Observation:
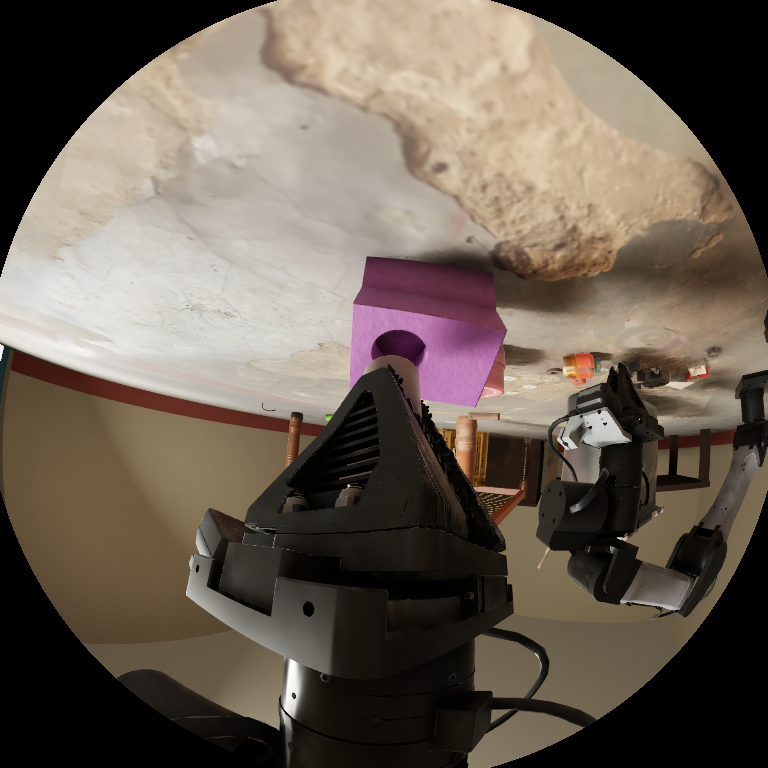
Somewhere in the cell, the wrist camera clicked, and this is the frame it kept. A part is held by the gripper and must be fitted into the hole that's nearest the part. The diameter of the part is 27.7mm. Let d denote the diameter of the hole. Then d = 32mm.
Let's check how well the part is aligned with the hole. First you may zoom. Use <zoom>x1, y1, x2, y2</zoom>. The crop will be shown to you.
<zoom>340, 300, 450, 410</zoom>
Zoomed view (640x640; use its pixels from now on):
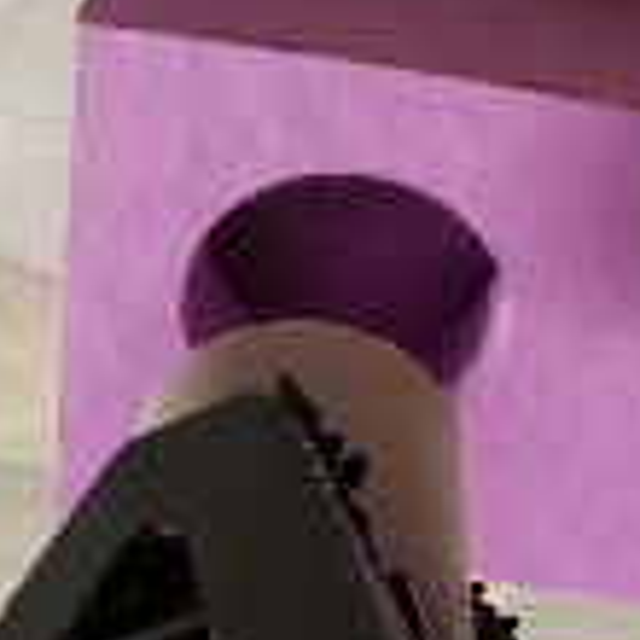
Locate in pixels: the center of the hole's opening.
[344, 319]
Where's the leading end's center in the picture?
[299, 440]
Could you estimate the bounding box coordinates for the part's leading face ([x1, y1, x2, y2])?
[140, 316, 459, 548]
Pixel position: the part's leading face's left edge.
[138, 428]
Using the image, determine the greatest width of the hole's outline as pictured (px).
329 px
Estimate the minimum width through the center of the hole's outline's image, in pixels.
276 px
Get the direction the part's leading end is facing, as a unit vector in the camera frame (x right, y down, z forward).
[0.04, -0.71, 0.70]
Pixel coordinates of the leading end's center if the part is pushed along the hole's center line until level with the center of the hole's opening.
[317, 312]
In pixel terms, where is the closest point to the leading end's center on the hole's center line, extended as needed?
[329, 448]
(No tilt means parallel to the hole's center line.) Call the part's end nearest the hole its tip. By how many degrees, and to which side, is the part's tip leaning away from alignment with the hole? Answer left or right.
4.4 degrees, left
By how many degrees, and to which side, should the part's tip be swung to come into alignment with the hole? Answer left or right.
4.4 degrees, right
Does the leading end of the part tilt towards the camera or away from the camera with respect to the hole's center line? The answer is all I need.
towards
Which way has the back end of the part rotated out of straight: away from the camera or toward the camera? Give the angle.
Away from the camera, 6.4°
